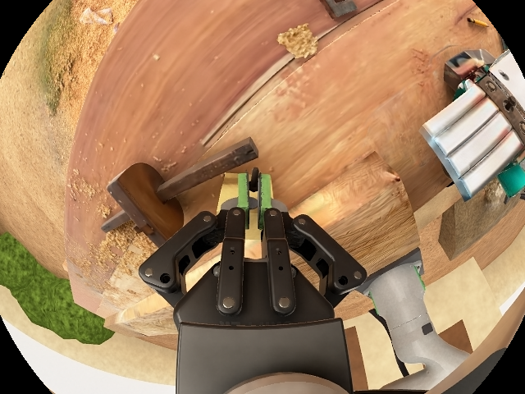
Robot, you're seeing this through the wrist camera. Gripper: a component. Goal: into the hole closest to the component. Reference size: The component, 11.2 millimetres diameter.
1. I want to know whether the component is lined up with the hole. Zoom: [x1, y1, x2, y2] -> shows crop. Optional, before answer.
[200, 150, 300, 250]
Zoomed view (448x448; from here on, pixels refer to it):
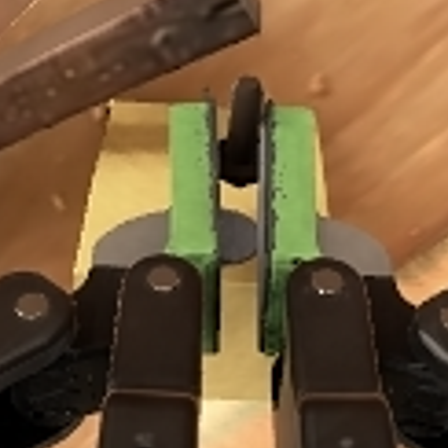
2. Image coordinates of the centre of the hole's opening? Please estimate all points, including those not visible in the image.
(218, 235)
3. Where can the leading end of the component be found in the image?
(238, 173)
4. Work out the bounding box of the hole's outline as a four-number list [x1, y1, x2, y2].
[179, 210, 258, 263]
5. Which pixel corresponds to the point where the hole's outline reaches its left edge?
(178, 231)
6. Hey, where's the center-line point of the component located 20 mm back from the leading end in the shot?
(248, 92)
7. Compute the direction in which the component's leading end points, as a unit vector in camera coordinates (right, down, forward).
[-0.11, 0.66, 0.75]
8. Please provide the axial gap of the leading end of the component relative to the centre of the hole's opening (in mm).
20 mm
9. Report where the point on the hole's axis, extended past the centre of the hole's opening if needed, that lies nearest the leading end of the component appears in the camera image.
(226, 158)
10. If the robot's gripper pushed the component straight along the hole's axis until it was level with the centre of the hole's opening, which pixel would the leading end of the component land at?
(230, 251)
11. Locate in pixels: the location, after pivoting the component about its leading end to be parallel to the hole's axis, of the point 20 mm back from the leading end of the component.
(249, 81)
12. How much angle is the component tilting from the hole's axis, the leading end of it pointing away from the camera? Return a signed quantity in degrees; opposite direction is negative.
10
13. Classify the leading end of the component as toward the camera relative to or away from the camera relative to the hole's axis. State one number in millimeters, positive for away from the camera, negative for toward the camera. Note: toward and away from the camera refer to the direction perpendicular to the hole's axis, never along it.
-4
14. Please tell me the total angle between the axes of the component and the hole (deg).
10°
